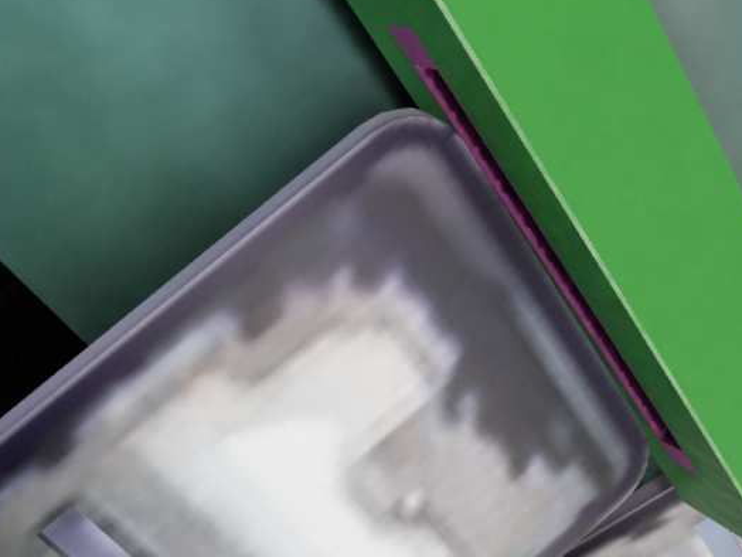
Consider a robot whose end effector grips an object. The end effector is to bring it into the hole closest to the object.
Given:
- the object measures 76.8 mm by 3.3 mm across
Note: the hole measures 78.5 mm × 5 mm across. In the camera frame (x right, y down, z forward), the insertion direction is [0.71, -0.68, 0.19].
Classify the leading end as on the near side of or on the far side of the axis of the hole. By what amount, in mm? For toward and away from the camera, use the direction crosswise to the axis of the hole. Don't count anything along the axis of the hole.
0 mm
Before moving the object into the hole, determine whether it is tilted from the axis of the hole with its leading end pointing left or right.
Right
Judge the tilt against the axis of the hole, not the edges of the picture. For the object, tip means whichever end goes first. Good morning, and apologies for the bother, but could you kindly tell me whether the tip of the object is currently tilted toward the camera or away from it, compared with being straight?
Toward
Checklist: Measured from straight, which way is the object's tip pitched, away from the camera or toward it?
The tip is pitched 5° toward the camera.
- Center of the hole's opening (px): (564, 281)
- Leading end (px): (558, 293)
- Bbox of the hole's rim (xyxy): [415, 66, 684, 453]
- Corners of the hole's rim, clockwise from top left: (415, 66), (437, 69), (684, 453), (660, 439)
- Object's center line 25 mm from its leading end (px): (422, 410)
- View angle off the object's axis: 78°
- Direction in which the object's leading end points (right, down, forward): [0.77, -0.63, 0.09]
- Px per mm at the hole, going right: 7.3
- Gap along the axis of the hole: 2 mm
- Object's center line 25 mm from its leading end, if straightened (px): (436, 423)
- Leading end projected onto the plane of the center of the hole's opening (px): (567, 283)
